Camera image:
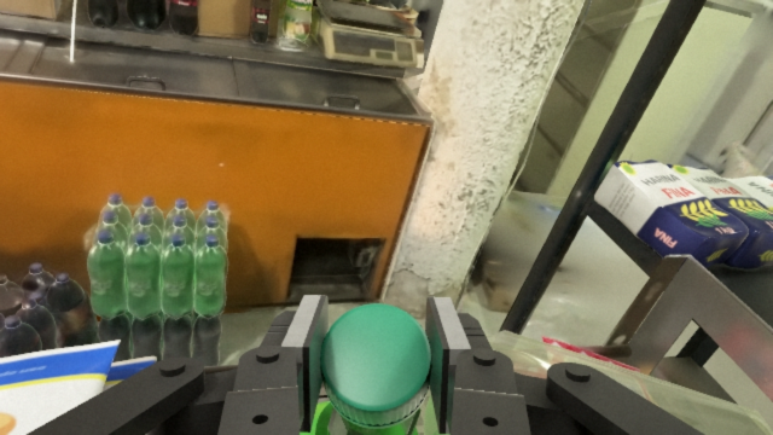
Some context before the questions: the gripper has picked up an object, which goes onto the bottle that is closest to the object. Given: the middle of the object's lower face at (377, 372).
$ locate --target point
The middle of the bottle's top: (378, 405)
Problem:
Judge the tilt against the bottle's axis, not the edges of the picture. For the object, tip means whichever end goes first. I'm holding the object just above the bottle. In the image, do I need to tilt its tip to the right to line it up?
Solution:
No
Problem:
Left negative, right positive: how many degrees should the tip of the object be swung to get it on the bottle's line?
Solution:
-6.6°
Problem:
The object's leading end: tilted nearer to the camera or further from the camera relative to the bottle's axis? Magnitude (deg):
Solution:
25.1° further
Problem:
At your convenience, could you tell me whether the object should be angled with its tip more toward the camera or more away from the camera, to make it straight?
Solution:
Toward
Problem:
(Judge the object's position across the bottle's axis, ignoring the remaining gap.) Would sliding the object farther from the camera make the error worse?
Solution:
Yes
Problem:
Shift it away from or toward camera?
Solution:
Toward
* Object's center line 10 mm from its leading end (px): (376, 361)
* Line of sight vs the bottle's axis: 38.5°
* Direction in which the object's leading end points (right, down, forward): [0.01, 0.57, 0.82]
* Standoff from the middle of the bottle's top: 8 mm
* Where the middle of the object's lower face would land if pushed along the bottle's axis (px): (371, 390)
